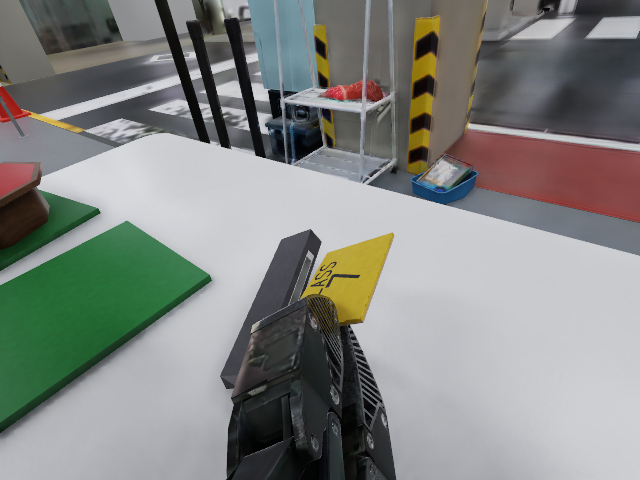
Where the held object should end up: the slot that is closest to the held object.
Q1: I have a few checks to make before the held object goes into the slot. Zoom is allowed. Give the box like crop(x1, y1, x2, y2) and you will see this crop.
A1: crop(200, 210, 440, 450)
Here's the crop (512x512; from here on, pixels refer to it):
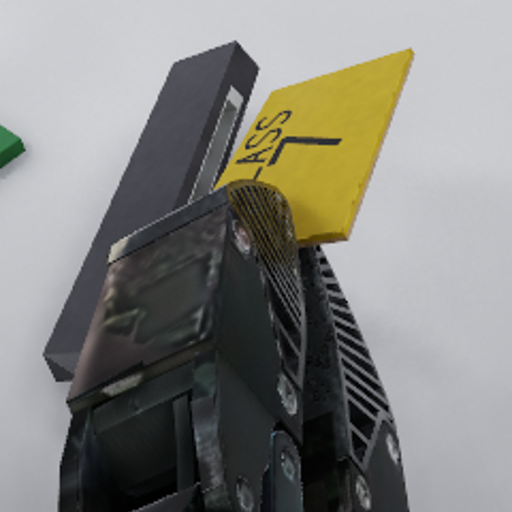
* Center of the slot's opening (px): [199, 197]
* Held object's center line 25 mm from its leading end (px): [302, 150]
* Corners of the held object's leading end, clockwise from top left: [271, 90], [275, 98], [178, 267], [171, 259]
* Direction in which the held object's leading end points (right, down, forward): [-0.78, 0.27, 0.57]
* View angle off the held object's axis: 51 deg
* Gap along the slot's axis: 17 mm
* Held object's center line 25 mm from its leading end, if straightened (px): [302, 151]
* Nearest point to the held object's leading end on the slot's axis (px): [243, 188]

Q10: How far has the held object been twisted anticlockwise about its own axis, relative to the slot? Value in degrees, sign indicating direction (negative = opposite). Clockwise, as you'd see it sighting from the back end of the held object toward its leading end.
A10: -13

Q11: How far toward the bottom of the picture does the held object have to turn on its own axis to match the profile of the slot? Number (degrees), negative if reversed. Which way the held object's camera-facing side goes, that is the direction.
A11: +13

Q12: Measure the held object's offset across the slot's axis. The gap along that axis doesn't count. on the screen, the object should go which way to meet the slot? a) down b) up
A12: a

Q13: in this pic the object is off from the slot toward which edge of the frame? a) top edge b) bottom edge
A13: a

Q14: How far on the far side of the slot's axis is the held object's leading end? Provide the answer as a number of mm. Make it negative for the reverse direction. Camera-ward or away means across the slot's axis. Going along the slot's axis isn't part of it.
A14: -4

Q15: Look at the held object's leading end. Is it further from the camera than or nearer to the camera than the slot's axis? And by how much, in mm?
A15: Nearer, 4 mm

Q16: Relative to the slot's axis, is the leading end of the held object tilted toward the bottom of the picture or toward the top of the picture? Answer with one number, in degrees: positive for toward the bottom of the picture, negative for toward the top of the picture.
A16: +1

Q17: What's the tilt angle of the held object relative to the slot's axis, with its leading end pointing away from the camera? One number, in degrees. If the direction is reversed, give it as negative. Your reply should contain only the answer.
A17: 0

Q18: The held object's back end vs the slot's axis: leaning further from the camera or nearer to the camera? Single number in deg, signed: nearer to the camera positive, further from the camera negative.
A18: 0
